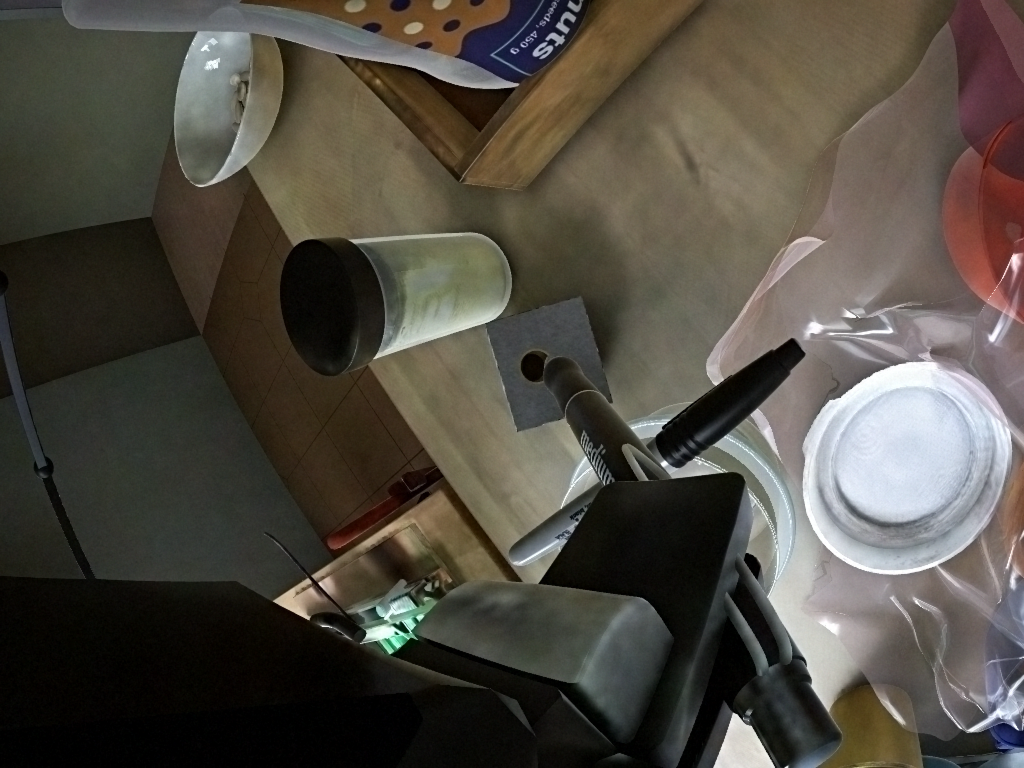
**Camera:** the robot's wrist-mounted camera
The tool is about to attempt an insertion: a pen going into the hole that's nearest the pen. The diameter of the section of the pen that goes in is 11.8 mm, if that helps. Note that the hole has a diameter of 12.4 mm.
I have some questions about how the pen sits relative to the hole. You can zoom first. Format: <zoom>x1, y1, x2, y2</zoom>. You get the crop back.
<zoom>490, 320, 590, 420</zoom>
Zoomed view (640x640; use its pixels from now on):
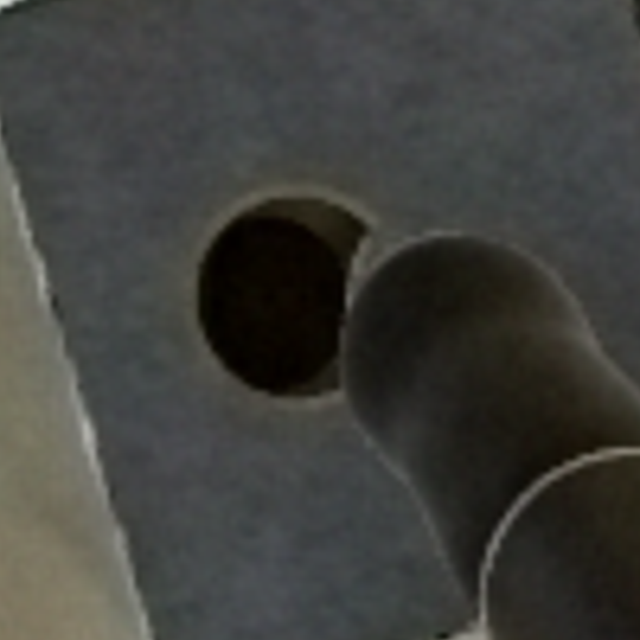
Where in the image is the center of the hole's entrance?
(297, 297)
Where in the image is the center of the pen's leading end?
(385, 249)
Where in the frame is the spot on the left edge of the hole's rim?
(196, 297)
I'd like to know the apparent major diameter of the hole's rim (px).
202 px
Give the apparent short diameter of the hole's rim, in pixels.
200 px
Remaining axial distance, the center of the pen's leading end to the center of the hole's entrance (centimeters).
Can't tell exactly when looking along the axis: probably 1.8 to 3.9 cm. A look from the side would help.
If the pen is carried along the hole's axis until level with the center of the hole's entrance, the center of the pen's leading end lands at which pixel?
(337, 263)
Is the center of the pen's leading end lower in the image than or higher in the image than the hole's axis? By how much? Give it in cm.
Higher, 0.2 cm
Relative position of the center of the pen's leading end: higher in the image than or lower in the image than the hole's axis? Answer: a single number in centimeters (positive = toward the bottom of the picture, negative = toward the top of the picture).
-0.2
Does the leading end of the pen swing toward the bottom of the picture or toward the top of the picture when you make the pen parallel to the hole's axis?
Down
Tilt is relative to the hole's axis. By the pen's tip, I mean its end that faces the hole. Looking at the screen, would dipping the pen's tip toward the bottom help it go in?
Yes
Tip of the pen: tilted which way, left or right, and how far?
3° to the left
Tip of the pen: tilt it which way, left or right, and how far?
3° to the right
